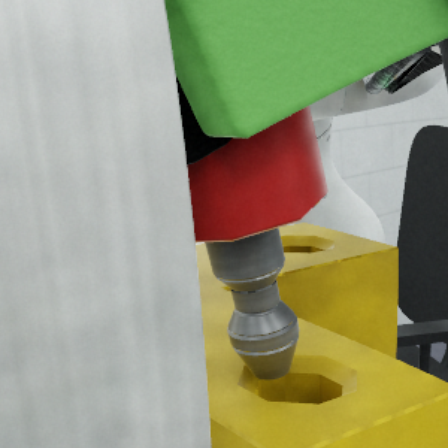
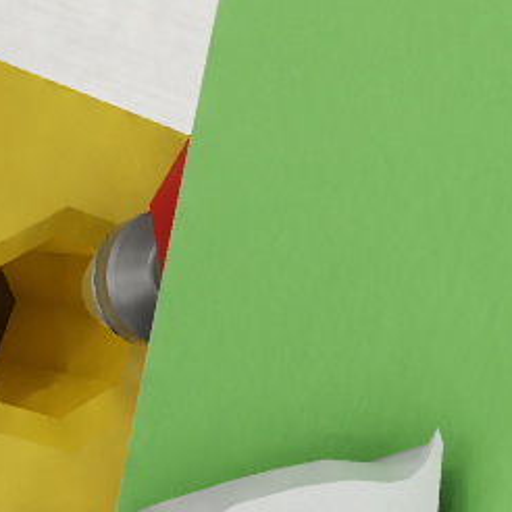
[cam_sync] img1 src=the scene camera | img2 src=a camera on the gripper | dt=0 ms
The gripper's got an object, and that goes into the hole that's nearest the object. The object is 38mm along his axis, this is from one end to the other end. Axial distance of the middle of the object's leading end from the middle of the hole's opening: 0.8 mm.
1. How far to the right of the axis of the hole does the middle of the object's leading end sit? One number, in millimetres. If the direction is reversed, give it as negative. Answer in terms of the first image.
-2.7

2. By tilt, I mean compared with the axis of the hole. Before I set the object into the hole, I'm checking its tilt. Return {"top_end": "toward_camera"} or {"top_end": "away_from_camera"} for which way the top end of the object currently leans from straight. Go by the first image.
{"top_end": "toward_camera"}
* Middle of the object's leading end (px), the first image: [272, 372]
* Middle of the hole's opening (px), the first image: [298, 377]
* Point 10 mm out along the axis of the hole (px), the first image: [296, 283]
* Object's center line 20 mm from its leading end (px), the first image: [228, 182]
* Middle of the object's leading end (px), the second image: [110, 288]
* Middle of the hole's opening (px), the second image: [69, 328]
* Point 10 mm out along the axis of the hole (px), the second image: [158, 341]
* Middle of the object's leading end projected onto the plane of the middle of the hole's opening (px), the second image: [103, 288]
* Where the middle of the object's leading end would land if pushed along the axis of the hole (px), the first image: [272, 380]

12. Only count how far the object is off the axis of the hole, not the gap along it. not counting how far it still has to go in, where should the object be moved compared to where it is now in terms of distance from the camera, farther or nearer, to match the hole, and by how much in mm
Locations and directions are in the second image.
nearer, 1.5 mm

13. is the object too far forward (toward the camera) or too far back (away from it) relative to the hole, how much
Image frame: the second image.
too far back, 1.5 mm

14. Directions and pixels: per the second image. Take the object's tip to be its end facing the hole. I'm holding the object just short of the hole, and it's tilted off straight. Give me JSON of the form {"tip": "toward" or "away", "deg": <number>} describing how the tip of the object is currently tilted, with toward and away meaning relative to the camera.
{"tip": "toward", "deg": 3.0}

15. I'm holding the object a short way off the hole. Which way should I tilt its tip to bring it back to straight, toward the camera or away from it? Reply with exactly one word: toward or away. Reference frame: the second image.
away
